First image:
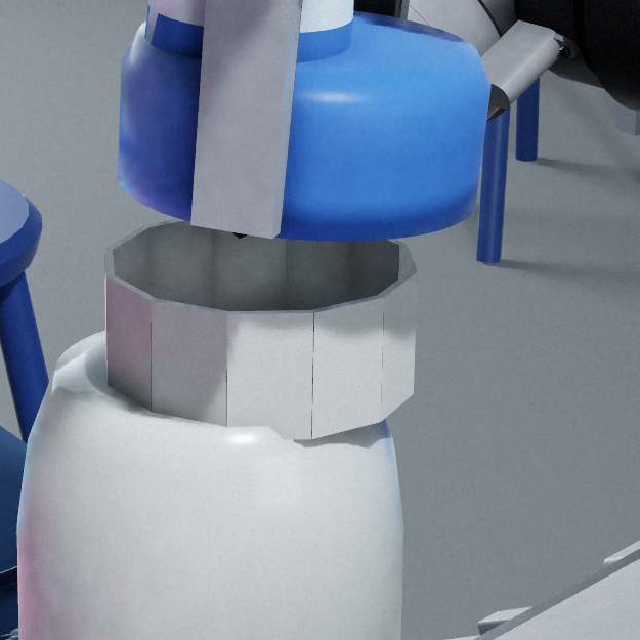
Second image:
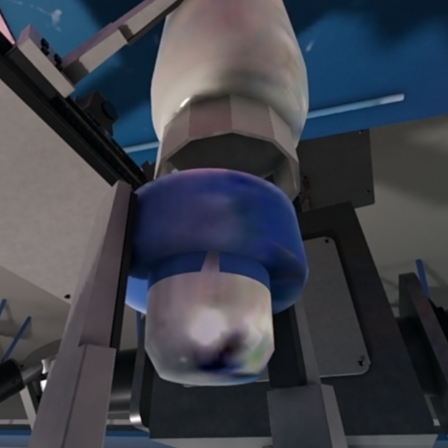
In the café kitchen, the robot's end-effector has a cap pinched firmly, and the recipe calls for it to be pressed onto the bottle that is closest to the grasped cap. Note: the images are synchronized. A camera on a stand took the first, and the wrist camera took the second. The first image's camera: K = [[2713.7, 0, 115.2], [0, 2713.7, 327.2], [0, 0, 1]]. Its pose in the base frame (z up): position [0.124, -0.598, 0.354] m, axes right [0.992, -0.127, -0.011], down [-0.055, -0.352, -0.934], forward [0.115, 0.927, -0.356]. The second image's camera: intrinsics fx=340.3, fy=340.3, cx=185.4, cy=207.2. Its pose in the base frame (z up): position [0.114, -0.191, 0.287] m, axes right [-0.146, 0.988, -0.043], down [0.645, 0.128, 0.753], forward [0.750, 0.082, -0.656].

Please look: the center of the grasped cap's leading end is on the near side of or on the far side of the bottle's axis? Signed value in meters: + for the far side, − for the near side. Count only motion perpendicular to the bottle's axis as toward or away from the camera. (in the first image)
-0.0049
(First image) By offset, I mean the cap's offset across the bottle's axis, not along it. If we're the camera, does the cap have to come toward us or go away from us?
away from us
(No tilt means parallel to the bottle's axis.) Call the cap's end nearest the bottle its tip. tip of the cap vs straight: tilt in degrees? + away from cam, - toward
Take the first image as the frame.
-2.1°
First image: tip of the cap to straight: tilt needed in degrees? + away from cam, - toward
+2.1°
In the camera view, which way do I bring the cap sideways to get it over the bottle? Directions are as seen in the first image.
To the left
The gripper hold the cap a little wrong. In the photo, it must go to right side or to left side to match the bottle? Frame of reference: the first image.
Left side
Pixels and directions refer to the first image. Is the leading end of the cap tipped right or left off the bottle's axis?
left
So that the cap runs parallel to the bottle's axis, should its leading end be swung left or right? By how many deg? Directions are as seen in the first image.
3.8 deg right
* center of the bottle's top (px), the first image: (258, 259)
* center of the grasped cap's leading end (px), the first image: (296, 187)
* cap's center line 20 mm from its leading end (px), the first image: (305, 71)
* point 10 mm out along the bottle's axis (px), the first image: (259, 204)
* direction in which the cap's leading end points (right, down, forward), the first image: [-0.06, 0.94, 0.32]
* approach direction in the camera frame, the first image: [0.01, 0.93, 0.36]
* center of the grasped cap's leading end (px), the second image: (207, 227)
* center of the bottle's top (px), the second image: (225, 189)
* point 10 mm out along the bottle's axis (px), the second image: (226, 209)
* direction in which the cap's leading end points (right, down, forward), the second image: [0.03, -0.80, 0.60]
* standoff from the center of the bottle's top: 0.0146 m
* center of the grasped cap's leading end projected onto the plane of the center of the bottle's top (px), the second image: (207, 196)
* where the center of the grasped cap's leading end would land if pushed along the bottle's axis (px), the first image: (295, 269)
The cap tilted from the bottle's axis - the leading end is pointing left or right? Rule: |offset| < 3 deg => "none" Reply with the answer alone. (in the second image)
none
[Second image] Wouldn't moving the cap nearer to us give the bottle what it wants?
Yes
